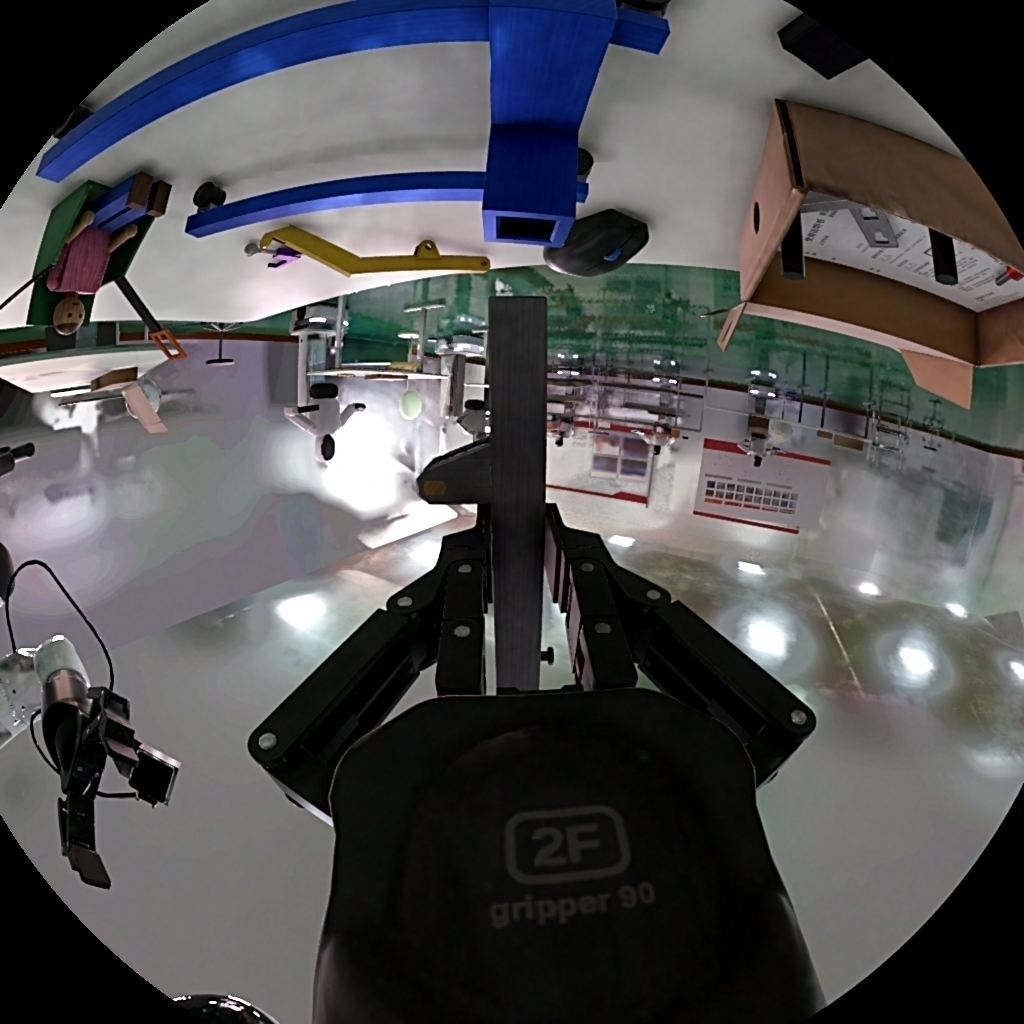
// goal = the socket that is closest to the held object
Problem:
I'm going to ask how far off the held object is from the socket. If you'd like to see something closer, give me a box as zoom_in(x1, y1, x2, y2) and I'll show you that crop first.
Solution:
zoom_in(290, 130, 700, 540)
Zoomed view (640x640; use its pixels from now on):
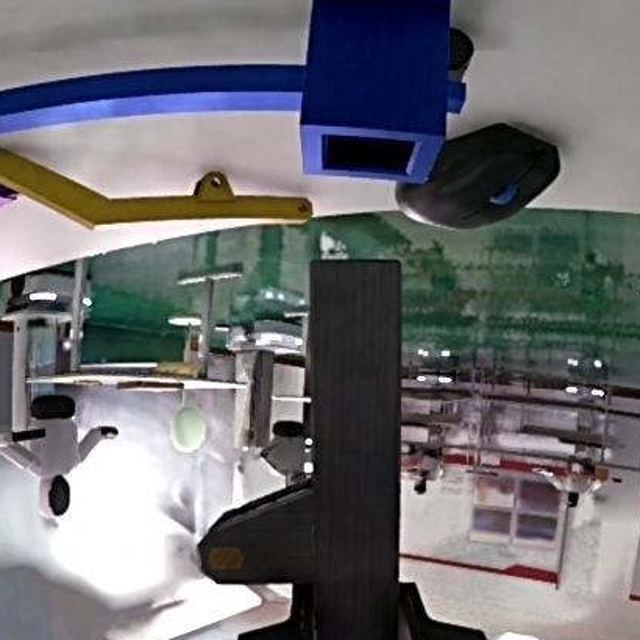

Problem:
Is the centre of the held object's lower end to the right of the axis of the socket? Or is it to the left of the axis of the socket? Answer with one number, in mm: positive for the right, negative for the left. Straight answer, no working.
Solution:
-1.7

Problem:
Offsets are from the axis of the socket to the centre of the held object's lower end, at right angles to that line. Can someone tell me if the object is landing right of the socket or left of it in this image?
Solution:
It's landing left of it.

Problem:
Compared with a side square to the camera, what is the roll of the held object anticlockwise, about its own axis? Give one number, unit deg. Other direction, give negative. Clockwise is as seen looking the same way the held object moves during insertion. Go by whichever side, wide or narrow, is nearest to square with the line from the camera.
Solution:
-3

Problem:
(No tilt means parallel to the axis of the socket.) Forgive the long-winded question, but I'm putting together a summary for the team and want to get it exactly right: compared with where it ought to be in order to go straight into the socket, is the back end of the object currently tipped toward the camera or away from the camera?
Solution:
Away

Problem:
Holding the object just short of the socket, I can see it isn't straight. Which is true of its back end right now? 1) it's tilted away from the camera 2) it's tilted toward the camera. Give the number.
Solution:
1
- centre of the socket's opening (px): (368, 155)
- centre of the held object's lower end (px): (353, 266)
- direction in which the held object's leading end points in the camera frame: [0.00, -0.95, -0.33]
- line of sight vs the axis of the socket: 66°
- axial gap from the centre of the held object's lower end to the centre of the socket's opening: 30.0 mm
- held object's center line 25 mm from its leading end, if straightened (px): (346, 370)
